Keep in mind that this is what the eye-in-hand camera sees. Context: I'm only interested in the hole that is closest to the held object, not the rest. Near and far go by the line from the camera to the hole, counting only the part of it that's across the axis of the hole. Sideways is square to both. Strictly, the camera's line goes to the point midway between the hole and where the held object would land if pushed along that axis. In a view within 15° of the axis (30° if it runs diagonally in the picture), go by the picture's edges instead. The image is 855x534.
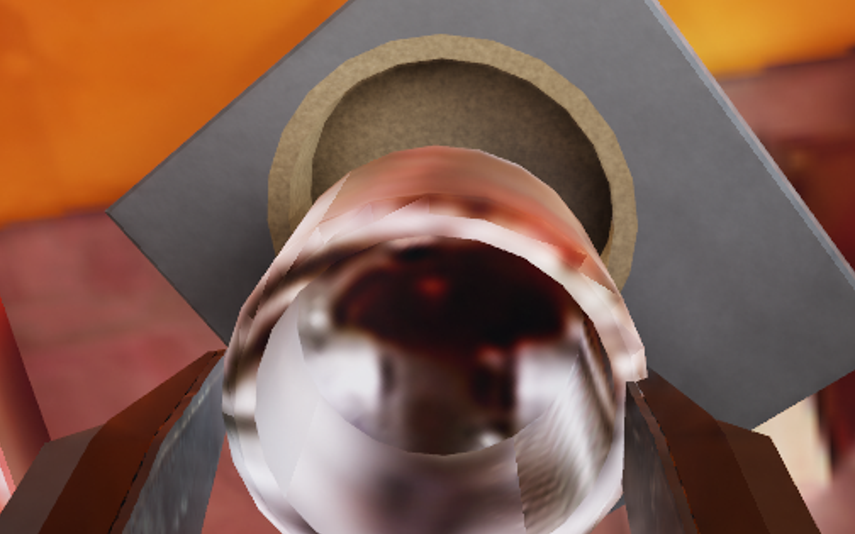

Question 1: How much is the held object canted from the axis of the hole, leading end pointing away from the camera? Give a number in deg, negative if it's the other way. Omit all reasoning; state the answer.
9

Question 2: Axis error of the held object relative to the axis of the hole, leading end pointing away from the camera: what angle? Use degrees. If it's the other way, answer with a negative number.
9

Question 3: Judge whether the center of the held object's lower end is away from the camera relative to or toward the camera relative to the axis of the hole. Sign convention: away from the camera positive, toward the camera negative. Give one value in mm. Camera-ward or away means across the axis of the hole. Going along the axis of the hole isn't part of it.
11

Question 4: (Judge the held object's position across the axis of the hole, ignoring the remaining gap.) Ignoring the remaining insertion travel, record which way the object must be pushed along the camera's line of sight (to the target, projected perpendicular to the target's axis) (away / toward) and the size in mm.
Toward, 11 mm

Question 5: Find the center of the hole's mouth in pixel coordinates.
[448, 223]

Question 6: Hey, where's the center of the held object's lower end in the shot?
[440, 307]

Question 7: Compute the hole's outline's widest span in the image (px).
330

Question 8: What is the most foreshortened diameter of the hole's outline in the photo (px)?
307

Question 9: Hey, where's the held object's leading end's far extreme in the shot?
[383, 447]

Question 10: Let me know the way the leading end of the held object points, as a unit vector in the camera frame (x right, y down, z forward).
[-0.02, -0.26, 0.97]

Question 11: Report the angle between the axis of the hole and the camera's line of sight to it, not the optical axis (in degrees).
20

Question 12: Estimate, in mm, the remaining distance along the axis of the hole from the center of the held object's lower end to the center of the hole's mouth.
7 mm

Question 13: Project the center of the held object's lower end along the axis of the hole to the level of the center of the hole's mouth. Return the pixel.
[447, 290]
